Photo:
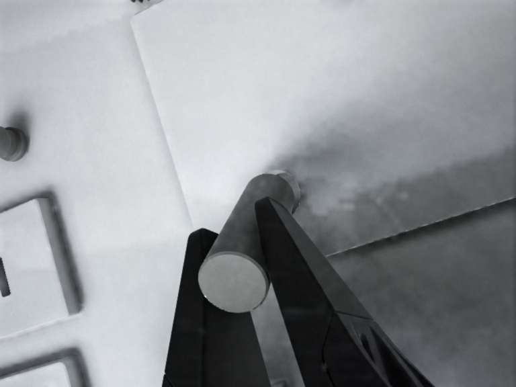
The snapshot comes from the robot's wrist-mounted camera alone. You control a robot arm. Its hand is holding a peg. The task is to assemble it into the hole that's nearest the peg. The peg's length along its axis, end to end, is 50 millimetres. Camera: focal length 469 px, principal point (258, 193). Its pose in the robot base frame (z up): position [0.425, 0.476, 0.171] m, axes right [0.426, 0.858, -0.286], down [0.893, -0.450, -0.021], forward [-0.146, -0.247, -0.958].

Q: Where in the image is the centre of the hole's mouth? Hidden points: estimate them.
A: (275, 195)
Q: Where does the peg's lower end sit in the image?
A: (269, 196)
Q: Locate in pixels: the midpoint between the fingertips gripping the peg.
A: (234, 220)
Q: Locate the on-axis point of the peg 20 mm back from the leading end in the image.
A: (257, 224)
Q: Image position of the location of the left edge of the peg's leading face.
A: (244, 197)
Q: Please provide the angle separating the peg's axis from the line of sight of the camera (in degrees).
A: 25
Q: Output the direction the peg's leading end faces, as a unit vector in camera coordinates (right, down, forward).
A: [0.19, -0.38, 0.90]
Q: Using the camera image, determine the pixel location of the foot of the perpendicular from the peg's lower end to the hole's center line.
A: (269, 195)
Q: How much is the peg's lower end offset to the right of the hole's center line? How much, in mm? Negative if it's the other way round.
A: -0.1
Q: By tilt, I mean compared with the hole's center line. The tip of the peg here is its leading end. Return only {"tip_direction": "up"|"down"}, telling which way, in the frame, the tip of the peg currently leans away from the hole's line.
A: {"tip_direction": "up"}
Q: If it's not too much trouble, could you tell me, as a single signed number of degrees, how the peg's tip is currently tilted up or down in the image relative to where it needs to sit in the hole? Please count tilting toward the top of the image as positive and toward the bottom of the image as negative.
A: +24°
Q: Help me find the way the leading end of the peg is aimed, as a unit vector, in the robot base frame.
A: [-0.40, 0.11, -0.91]
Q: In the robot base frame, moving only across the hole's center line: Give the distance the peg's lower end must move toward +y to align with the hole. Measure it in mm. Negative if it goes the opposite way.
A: +0.4
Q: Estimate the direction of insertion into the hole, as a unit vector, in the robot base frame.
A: [0.00, 0.00, -1.00]
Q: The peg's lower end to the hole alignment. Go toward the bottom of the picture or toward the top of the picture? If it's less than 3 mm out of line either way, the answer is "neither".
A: neither
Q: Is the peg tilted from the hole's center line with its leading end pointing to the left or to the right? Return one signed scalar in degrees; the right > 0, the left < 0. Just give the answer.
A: -4
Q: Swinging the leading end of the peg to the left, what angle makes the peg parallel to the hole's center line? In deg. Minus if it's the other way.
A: -4
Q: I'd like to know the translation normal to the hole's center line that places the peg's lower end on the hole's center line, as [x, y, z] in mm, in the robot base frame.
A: [-0.5, 0.4, 0.0]
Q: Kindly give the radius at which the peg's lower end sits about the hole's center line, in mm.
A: 0.6
